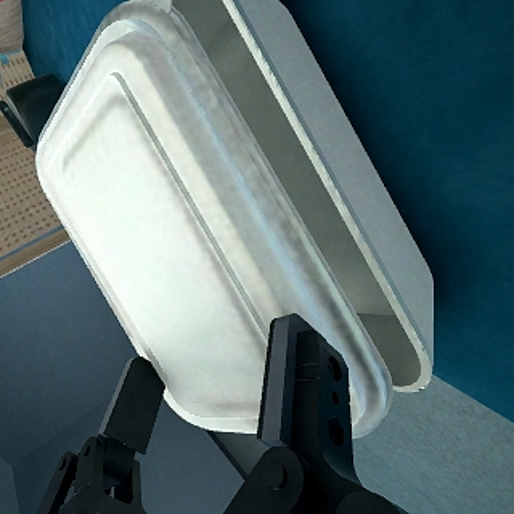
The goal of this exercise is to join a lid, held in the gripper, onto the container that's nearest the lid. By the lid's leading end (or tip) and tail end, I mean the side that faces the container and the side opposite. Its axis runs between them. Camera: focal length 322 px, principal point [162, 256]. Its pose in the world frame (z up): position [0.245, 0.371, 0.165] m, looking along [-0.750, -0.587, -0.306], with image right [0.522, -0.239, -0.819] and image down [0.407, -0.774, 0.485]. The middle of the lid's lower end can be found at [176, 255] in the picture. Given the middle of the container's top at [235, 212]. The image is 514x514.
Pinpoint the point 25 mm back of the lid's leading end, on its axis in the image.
[143, 276]
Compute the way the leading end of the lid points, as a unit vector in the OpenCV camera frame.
[0.62, -0.36, 0.70]
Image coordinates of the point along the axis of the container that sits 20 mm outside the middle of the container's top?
[203, 231]
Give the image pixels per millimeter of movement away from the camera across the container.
1.2
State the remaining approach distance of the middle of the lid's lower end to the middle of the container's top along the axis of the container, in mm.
33.2 mm
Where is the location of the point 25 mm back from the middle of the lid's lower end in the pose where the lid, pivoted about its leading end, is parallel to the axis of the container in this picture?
[133, 281]
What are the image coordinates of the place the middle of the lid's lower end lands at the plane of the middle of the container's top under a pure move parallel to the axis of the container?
[228, 224]
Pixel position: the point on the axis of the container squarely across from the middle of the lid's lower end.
[181, 244]
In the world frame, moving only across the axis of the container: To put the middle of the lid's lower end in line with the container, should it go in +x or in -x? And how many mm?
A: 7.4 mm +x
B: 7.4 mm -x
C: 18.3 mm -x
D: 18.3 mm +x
A
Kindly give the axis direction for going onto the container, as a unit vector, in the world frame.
[0.00, 0.00, -1.00]
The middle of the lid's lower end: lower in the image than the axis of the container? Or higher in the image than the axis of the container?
Lower
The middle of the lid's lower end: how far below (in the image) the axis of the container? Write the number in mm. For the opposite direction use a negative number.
3.4
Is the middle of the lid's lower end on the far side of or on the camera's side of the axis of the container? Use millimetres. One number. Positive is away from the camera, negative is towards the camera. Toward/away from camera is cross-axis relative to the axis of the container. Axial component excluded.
12.2
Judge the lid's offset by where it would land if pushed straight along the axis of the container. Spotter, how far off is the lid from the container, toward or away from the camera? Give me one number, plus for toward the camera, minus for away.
-12.2 mm
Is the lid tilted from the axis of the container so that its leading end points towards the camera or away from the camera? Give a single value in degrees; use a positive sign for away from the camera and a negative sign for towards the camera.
27
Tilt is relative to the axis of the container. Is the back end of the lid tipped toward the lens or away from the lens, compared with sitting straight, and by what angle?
Toward the lens, 27°
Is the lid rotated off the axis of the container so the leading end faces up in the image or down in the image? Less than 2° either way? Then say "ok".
ok
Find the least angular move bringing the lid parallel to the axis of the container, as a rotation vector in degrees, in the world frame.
[17, -21, 0]
